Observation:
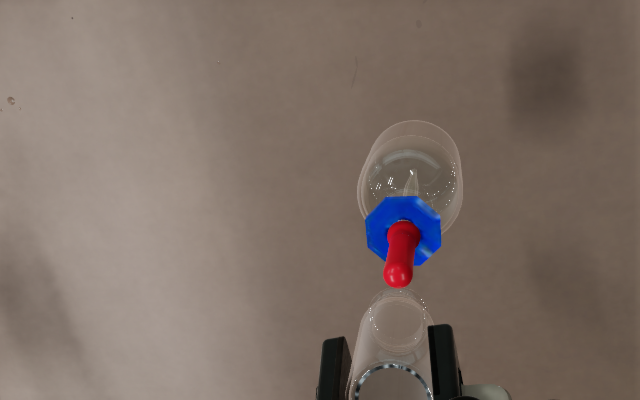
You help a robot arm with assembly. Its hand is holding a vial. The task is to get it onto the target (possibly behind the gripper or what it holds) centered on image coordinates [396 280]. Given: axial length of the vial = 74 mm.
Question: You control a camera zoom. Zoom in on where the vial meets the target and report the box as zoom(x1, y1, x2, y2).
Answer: zoom(310, 220, 490, 400)
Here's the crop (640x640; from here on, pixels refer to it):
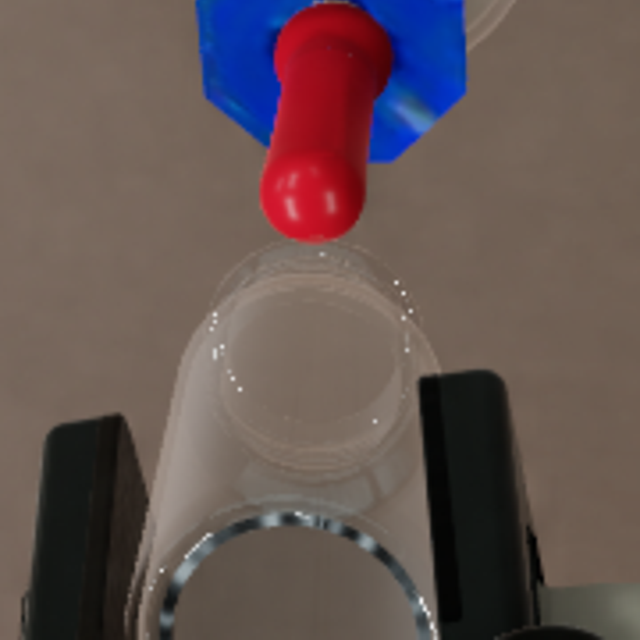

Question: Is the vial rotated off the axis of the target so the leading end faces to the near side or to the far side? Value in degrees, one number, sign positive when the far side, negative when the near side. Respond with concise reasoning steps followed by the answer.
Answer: If it were straight, the vial would be seen about 33° from end-on
It's seen about 20° from end-on
Its rear end leans 33 - 20 = 13° to the near side, so its leading end points to the far side
Final answer: 13

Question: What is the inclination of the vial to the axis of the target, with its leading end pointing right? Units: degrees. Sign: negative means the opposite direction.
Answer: -1

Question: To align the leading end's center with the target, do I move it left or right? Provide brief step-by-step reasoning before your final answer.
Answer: Leading end at [313, 339], target at [309, 213]
Gap along the axis ≈ 30.0 mm
Pushed straight on, it lands at [333, 201]
Its miss has a component of 22.0 px right
Scale that way ≈ 8.51 px/mm
Offset = 22.0 / 8.51 = 2.6 mm
Final answer: left

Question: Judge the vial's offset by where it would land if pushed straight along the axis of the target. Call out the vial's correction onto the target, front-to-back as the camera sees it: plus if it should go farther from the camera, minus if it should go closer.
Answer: +2.2 mm

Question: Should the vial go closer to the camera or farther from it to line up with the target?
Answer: Farther

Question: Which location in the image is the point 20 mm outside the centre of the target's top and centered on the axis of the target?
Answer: [295, 302]

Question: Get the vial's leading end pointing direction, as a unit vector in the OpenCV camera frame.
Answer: [0.13, -0.17, 0.98]
